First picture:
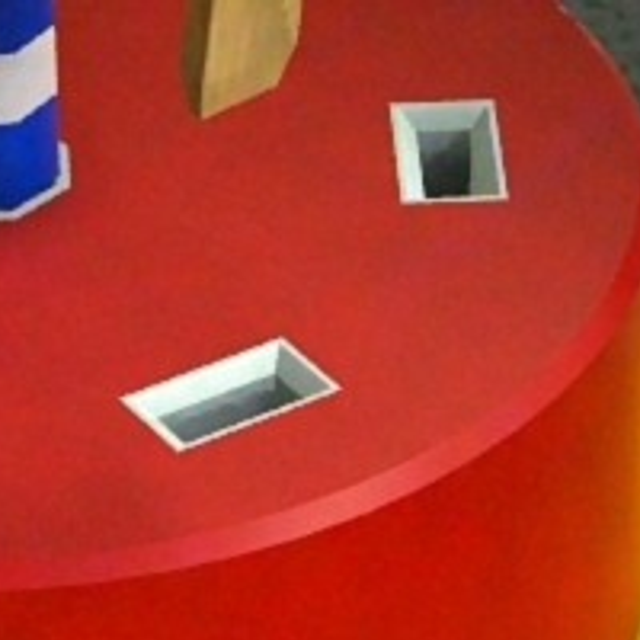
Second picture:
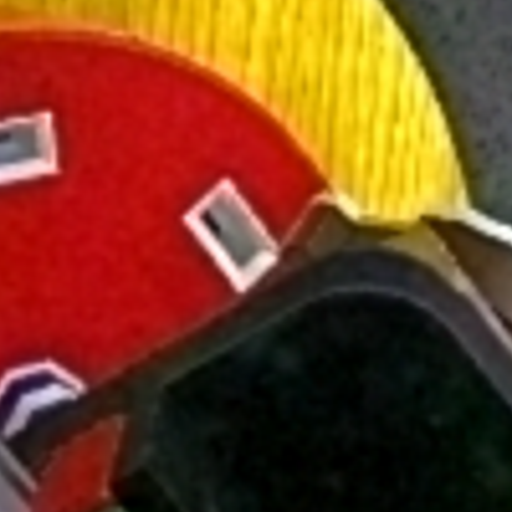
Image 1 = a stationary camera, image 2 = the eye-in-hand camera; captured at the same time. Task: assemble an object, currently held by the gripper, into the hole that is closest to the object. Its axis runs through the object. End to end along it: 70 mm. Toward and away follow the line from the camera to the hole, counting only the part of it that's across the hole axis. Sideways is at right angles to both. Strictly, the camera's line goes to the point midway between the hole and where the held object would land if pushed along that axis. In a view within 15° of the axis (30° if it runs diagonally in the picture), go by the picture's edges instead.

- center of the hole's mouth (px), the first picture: [230, 394]
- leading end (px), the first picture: [232, 100]
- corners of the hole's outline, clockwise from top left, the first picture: [139, 401], [277, 348], [321, 387], [182, 439]
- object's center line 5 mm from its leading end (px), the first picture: [239, 41]
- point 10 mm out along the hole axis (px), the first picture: [228, 279]
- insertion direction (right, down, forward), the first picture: [0.04, 0.80, 0.60]
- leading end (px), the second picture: [296, 270]
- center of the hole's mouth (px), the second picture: [233, 236]
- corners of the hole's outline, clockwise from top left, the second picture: [194, 218], [225, 190], [272, 254], [242, 282]
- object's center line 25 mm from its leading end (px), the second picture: [382, 288]
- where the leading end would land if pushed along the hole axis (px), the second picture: [230, 232]
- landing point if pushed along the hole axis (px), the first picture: [238, 390]
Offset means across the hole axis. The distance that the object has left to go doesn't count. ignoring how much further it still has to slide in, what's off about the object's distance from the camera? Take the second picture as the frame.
it's too close
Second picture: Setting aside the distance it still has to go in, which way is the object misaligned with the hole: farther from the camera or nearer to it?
Nearer
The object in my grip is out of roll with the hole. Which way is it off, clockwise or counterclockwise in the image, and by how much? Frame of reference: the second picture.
Counterclockwise, by 10°.
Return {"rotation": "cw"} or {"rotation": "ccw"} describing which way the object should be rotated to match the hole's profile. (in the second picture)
{"rotation": "cw"}
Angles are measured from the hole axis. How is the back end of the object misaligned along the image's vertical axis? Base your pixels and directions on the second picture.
Tilted up
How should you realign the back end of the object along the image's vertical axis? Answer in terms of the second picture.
Tilt it down
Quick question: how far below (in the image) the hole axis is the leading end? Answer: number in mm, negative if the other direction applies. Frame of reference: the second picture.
-0.2
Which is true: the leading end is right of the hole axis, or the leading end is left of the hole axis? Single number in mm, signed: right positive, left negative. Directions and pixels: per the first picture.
0.6
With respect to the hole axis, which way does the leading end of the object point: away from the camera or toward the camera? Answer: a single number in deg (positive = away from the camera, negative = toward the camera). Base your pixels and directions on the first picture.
3
